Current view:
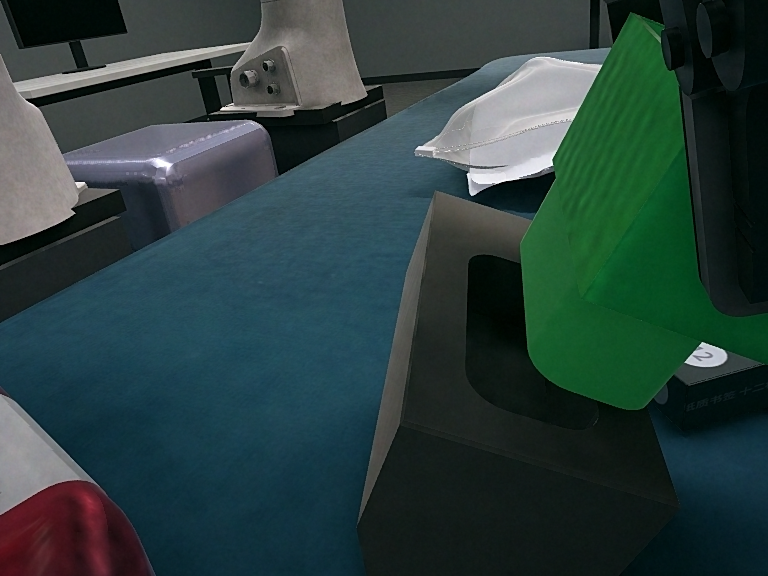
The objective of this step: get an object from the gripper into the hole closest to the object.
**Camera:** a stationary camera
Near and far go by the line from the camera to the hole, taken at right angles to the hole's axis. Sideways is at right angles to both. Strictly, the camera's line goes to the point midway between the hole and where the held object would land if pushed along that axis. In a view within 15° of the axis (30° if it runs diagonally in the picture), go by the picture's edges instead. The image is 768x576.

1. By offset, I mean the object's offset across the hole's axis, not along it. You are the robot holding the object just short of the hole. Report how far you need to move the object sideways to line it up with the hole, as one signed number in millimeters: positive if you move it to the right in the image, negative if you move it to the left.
-8.5 mm

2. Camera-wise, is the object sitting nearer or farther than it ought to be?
farther

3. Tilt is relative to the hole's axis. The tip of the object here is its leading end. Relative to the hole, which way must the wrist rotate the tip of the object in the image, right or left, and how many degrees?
Right, 3 degrees

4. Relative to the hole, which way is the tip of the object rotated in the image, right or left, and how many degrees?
Left, 3 degrees

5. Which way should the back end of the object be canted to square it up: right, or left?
It should be canted left.
